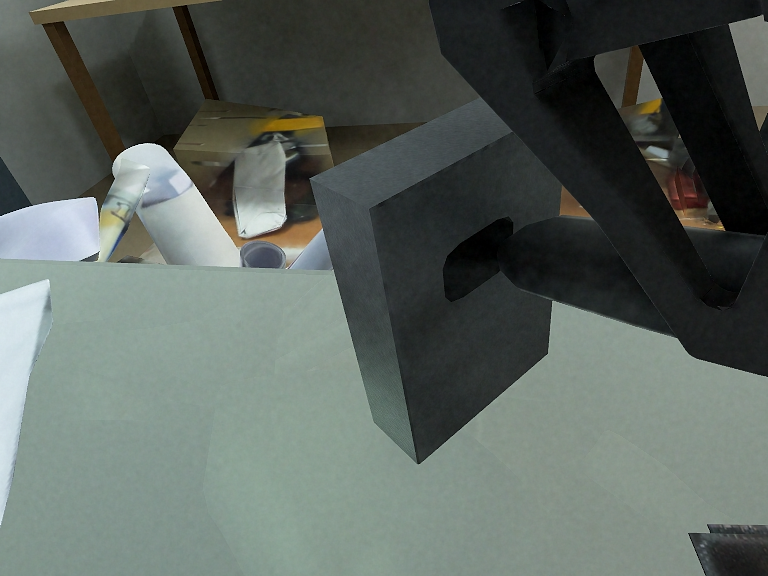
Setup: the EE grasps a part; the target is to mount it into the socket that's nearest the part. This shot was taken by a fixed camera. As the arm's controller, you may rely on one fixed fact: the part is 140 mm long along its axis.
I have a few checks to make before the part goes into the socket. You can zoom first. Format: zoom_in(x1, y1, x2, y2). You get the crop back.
zoom_in(308, 0, 768, 460)
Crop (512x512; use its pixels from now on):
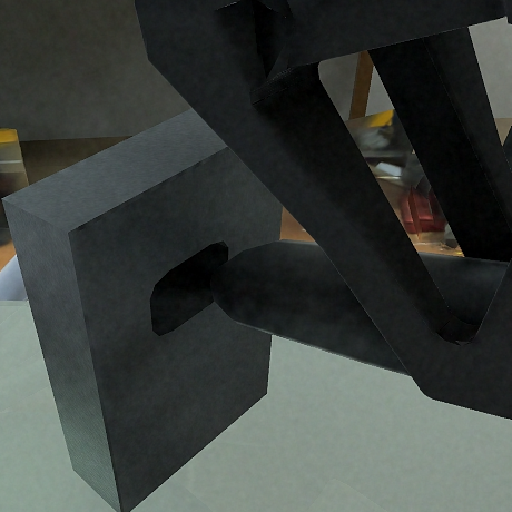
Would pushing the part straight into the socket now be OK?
Not yet. Swing the part's tail end 9.9 deg toward the bottom of the picture and 9.3 deg to the far side, pivoting on its leading end. Shift the part 8 mm toward the bottom of the picture and 3 mm to the near side. Then guide it straight in.
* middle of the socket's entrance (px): (191, 288)
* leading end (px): (234, 275)
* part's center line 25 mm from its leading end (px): (324, 293)
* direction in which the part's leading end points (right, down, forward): [-0.58, -0.22, 0.79]
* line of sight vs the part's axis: 51.4 deg
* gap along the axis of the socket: 8 mm
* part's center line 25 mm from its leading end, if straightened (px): (323, 315)
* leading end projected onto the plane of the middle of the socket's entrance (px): (210, 264)
